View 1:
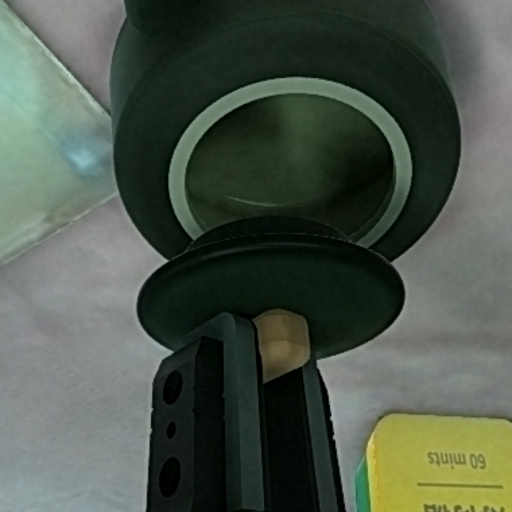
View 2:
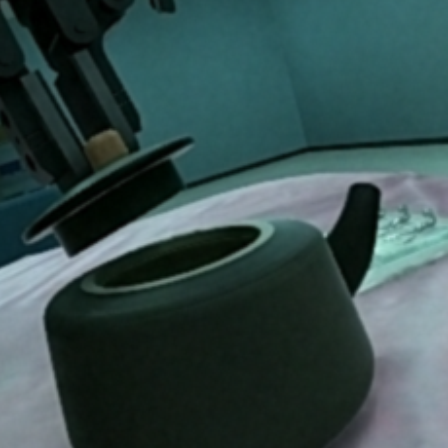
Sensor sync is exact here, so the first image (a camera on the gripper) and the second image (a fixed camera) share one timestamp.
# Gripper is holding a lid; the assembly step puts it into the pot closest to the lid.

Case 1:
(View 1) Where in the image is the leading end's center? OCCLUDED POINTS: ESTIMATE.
(269, 265)
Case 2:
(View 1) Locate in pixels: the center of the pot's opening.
(291, 188)
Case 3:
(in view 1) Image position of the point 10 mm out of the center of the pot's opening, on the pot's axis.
(294, 214)
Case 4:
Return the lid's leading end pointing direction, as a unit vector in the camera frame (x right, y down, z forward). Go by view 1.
[-0.06, -0.79, 0.61]
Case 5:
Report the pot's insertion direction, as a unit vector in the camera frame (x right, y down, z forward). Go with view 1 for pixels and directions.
[-0.06, -0.61, 0.79]
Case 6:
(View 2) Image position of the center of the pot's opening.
(176, 253)
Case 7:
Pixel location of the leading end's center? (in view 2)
(128, 222)
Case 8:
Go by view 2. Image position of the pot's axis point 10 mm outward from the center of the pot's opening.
(166, 220)
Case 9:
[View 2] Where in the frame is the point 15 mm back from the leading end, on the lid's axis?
(103, 180)
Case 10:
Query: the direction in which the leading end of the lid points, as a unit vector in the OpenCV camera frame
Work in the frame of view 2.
[0.49, 0.86, 0.15]
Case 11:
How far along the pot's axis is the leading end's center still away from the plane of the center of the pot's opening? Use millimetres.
11 mm
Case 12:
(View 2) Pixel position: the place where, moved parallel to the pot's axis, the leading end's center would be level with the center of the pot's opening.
(138, 256)
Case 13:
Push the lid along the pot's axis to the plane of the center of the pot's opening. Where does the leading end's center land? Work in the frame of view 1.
(266, 235)
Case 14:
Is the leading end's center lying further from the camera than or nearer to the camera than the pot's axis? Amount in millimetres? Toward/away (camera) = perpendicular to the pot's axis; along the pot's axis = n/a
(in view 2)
11 mm further
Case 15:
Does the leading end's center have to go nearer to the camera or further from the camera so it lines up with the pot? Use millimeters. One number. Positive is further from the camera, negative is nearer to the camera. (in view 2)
-11
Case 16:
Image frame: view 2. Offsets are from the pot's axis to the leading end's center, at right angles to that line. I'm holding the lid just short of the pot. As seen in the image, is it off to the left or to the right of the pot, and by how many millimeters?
To the left, 11 mm
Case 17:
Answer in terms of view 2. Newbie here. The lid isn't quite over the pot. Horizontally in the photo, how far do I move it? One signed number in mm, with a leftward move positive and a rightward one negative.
-11 mm
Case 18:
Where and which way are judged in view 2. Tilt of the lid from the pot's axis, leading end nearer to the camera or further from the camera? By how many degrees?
6.1° nearer
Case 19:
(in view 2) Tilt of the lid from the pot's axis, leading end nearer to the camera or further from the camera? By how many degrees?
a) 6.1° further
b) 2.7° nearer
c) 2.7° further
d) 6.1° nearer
d
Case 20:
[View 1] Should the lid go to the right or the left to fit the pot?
It should go to the right.
